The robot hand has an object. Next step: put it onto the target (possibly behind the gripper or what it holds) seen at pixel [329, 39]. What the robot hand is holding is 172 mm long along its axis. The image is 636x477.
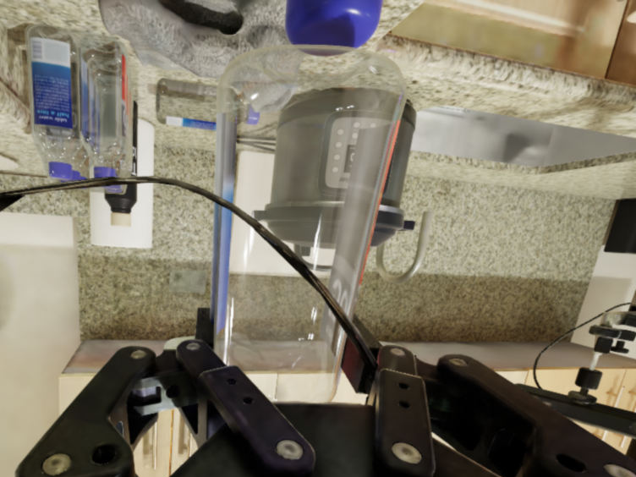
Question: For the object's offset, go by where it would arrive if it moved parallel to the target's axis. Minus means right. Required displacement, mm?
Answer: -6 mm
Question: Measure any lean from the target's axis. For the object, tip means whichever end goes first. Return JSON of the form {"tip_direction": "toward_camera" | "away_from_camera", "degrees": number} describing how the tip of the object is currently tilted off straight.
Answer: {"tip_direction": "toward_camera", "degrees": 12.6}
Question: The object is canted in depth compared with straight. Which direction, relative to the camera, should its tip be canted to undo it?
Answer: Away from the camera
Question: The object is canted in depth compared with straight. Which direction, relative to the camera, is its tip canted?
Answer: Toward the camera
